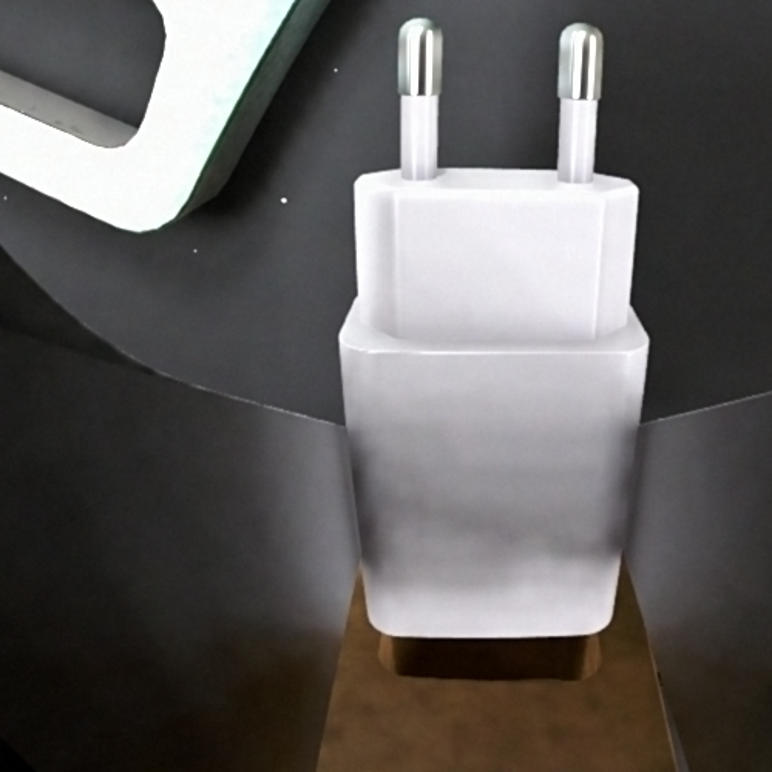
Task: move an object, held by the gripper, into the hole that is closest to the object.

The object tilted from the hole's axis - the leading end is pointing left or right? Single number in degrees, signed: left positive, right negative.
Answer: -1

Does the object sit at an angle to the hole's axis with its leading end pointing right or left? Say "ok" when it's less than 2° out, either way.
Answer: ok

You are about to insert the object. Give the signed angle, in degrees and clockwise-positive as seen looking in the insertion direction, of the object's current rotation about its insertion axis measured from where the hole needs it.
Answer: -2°

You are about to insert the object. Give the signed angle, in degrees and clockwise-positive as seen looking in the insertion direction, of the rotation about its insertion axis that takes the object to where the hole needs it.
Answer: +2°

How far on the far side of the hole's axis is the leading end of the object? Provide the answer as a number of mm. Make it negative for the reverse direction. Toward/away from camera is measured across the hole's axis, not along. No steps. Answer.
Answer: -6

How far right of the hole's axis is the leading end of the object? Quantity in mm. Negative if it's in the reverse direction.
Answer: 0

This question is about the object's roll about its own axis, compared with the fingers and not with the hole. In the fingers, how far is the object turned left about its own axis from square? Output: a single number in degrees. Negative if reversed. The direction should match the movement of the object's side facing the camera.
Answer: 0
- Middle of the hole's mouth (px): [490, 631]
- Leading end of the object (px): [489, 588]
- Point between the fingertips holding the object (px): [483, 460]
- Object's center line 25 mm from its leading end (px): [491, 463]
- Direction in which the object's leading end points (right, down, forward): [-0.04, 0.95, 0.31]
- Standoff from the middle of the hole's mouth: 18 mm
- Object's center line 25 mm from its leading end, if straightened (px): [493, 464]
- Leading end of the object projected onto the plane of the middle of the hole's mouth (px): [487, 657]
